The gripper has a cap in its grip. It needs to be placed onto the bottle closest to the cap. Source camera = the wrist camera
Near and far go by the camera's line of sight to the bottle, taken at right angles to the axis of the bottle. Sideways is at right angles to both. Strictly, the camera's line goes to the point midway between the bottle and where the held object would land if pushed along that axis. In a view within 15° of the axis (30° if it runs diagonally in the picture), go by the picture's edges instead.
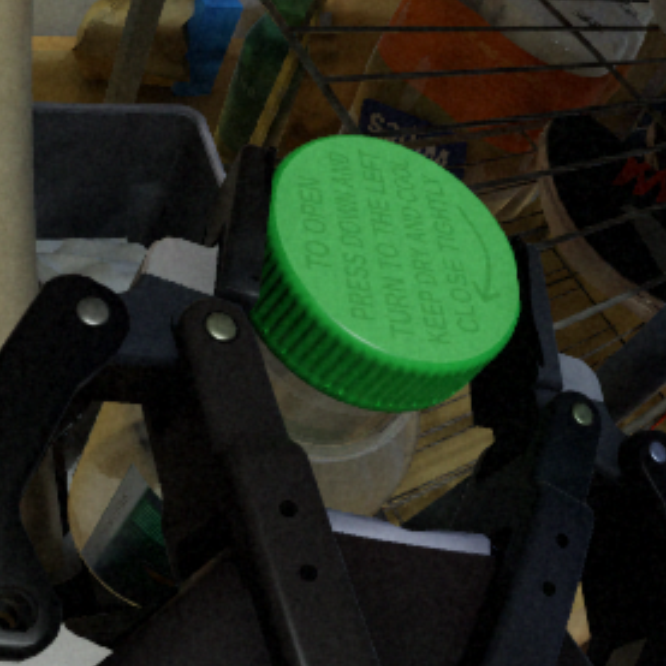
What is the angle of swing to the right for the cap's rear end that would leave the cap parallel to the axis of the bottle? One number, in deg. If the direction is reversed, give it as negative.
-4
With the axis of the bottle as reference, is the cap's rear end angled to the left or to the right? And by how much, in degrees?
4° right
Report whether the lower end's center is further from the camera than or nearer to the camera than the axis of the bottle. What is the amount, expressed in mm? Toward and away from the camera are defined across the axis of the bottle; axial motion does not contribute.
2.1 mm further
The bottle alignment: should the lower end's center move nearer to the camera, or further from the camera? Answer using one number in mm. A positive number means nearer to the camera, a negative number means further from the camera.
+2.1
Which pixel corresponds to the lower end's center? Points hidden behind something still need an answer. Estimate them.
[364, 286]
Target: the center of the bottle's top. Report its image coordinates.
[341, 311]
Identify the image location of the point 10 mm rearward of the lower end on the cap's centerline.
[387, 259]
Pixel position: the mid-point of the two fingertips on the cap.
[381, 213]
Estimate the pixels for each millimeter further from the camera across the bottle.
3.5
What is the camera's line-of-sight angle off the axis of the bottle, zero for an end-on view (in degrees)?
42
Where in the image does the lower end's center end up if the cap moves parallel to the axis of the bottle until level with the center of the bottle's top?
[348, 307]
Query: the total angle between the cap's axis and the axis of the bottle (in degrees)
4
